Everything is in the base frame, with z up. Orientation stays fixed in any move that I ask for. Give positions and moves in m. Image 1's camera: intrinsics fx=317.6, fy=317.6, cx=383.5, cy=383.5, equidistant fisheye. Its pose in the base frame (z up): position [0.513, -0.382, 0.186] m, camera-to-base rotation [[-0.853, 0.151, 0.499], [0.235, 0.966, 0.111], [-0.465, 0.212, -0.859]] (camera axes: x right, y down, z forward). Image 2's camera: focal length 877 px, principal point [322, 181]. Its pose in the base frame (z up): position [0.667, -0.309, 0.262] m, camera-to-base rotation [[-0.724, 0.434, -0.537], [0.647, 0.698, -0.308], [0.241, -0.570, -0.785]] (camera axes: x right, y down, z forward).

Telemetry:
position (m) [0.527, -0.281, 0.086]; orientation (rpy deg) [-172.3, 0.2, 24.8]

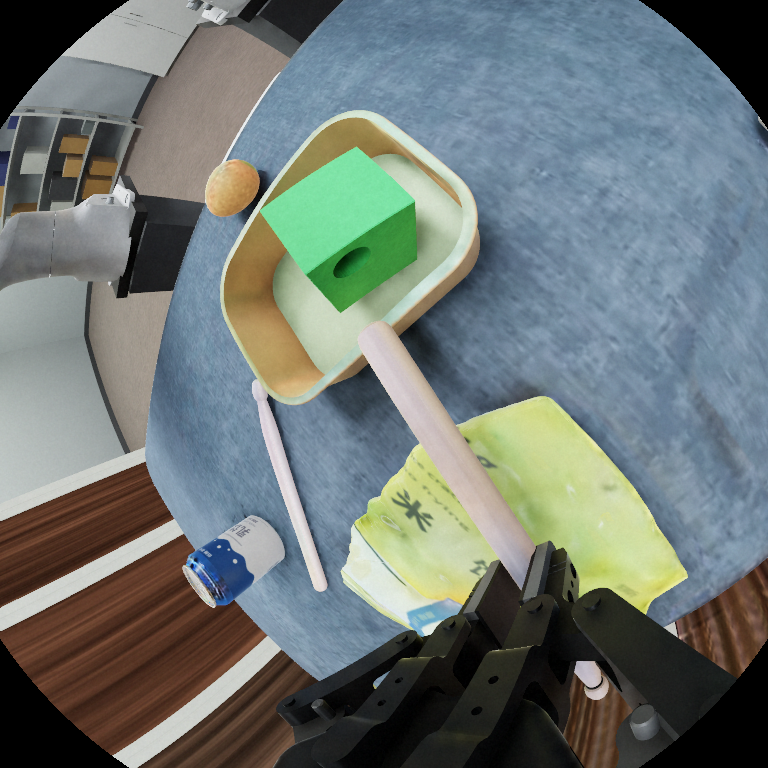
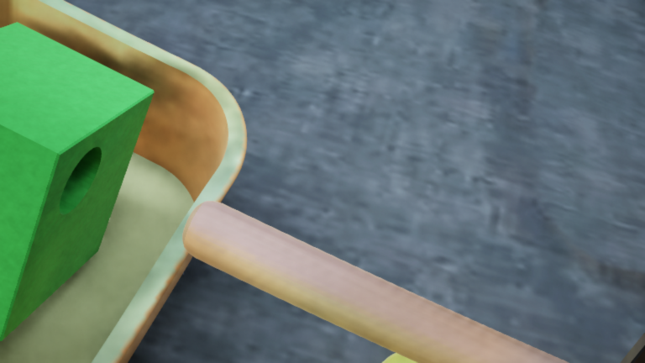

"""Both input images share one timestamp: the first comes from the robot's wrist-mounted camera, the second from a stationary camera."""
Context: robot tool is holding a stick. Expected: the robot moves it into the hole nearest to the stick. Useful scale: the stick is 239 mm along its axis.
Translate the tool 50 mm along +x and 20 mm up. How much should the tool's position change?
[0.050, 0.000, 0.020]
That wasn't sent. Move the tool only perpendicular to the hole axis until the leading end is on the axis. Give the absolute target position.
[0.522, -0.283, 0.071]
